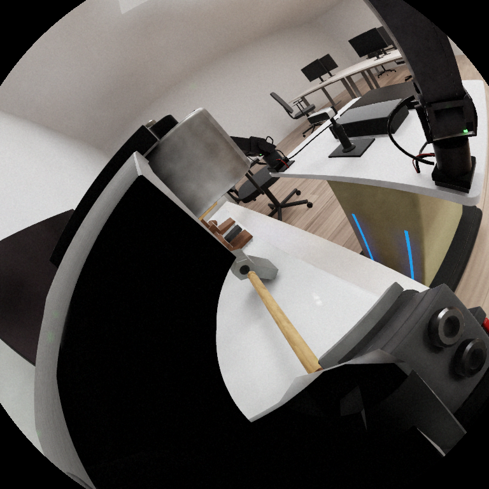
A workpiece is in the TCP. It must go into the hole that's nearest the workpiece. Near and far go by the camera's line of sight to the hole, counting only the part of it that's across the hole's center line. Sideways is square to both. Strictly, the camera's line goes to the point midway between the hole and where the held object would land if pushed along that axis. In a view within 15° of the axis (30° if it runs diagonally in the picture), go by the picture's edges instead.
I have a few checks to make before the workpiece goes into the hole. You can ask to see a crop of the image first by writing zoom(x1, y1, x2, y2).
zoom(180, 220, 280, 320)
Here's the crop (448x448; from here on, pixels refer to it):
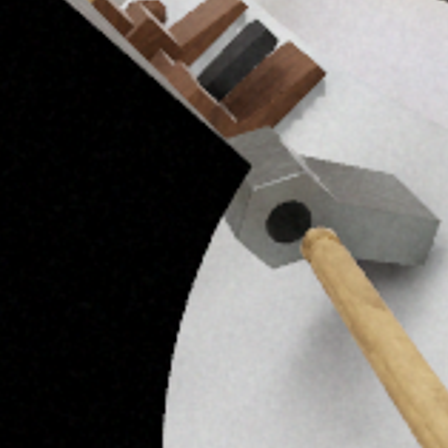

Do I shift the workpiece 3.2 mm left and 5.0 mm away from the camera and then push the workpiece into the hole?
No. That move goes the wrong way. Tilt the workpiece's rear end 5° away from the camera, pivoting on its leading end. Shift the workpiece 3.2 mm left and 5.0 mm toward the camera. Then slide it straight in.

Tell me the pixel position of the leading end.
x=314, y=237

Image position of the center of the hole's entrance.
x=289, y=222

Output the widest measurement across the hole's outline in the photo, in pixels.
48 px

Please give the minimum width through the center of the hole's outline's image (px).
41 px

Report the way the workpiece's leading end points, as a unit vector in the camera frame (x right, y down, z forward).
[-0.24, -0.28, 0.93]

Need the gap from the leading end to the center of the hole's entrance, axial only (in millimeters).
5.2 mm

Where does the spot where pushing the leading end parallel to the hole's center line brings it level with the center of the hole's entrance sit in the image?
x=308, y=228

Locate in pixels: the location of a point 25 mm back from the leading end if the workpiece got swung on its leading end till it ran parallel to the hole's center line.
x=348, y=284
